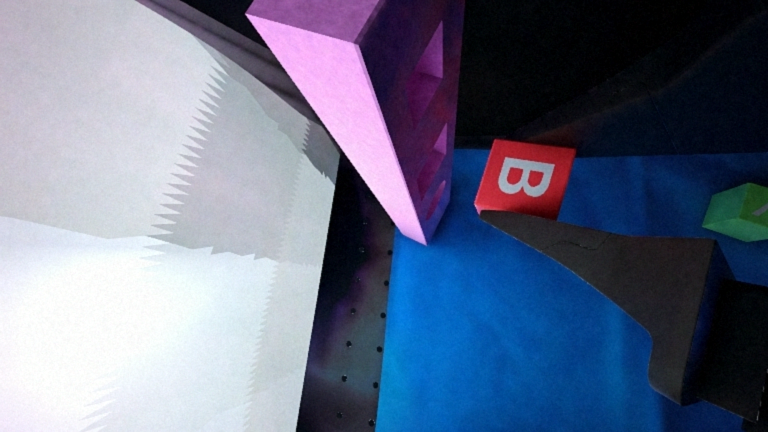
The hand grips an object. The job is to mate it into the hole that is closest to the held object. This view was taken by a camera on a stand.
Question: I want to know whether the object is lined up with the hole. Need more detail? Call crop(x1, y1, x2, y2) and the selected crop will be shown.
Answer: crop(380, 40, 620, 280)
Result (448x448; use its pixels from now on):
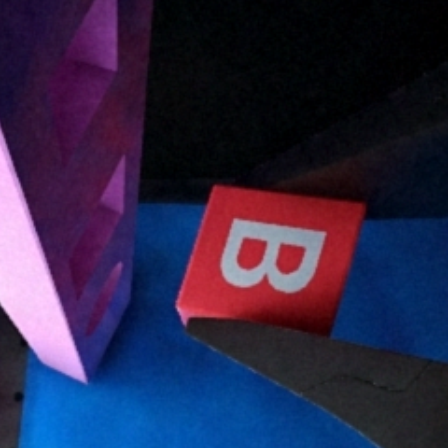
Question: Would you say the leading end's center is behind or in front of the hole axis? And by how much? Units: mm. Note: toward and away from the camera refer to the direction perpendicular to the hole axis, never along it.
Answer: Hard to tell from this view: probably between 9.0 mm in front and 1.0 mm behind. A closer look or another angle would help.
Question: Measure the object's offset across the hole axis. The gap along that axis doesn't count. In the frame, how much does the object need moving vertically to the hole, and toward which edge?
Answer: 1.5 mm, toward the bottom edge
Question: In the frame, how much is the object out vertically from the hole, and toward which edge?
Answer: 1.5 mm, toward the top edge
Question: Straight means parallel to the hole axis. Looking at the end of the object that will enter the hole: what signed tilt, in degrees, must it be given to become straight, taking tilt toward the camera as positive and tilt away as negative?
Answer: 8°
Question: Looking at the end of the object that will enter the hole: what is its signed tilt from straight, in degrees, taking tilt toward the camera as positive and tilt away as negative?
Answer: -8°
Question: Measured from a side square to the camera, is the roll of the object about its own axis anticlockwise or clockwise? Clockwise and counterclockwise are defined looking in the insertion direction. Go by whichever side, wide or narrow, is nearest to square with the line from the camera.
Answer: clockwise
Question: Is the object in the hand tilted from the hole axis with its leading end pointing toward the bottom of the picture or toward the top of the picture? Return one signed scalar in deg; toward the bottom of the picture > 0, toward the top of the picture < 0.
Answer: 10
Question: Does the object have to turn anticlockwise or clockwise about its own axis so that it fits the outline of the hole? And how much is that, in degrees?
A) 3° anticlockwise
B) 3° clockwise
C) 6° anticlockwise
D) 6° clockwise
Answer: D
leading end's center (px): (199, 266)
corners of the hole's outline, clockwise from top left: (124, 152), (123, 211), (77, 301), (68, 261)
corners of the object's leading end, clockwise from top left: (213, 182), (219, 233), (187, 335), (174, 306)
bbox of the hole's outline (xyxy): [68, 152, 124, 301]
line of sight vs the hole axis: 78°
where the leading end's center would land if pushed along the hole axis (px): (98, 226)
